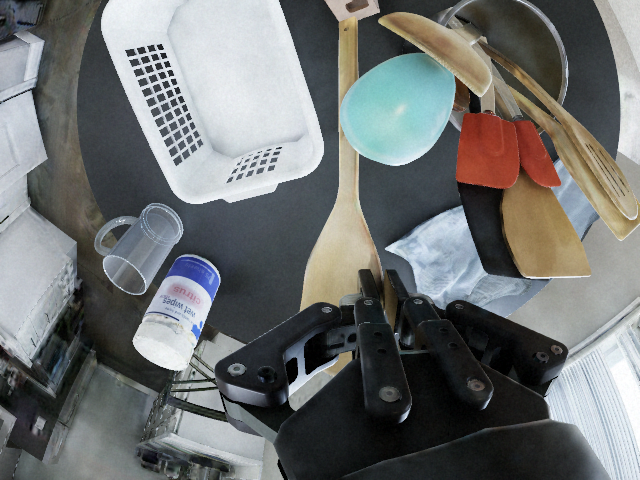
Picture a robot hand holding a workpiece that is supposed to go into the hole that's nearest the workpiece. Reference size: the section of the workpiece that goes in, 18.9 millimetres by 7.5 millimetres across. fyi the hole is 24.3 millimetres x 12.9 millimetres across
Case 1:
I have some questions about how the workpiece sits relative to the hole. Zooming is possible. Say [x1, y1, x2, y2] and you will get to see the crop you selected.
[290, 0, 390, 100]
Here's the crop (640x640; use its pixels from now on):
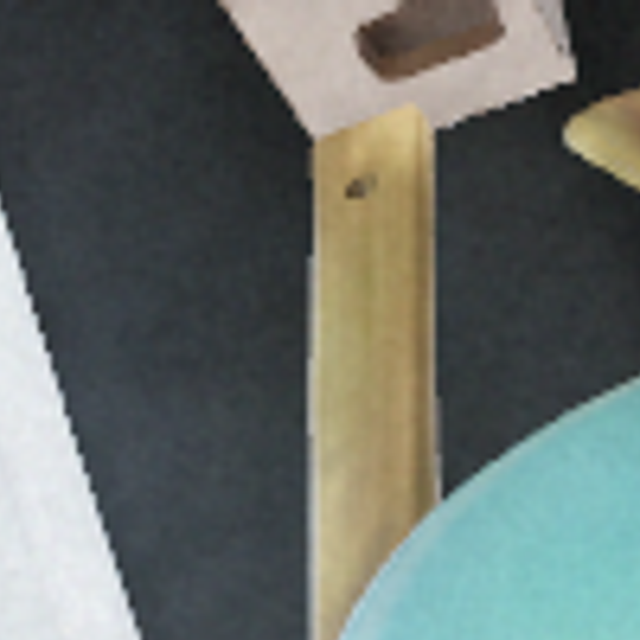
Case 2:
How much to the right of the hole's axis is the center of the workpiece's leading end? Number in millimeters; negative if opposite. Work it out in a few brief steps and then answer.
Leading end at (371, 130), hole at (428, 33)
Gap along the axis ≈ 22.1 mm
Pushed straight in, it lands at (371, 75)
Its miss has a component of 58.5 px to the left
Scale that way ≈ 6.16 px/mm
Offset = 58.5 / 6.16 = 9.5 mm
So: -9.5
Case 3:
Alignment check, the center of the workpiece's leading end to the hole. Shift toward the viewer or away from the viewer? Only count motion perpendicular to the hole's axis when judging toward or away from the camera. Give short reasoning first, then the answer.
Leading end at (371, 130), hole at (428, 33)
Gap along the axis ≈ 22.1 mm
Pushed straight in, it lands at (371, 75)
Its miss has a component of 41.7 px away from the viewer
Scale that way ≈ 5.04 px/mm
Offset = 41.7 / 5.04 = 8.3 mm
So: toward
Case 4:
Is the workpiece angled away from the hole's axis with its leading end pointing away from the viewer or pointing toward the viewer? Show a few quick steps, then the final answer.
If it were straight, the workpiece would be seen about 27° from end-on
It's seen about 35° from end-on
Its back end leans 35 - 27 = 8° away from the viewer, so its leading end points toward the viewer
So: toward
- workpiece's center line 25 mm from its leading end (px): (372, 220)
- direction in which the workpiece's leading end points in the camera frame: [0.06, -0.98, 0.20]
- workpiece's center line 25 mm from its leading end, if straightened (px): (371, 202)
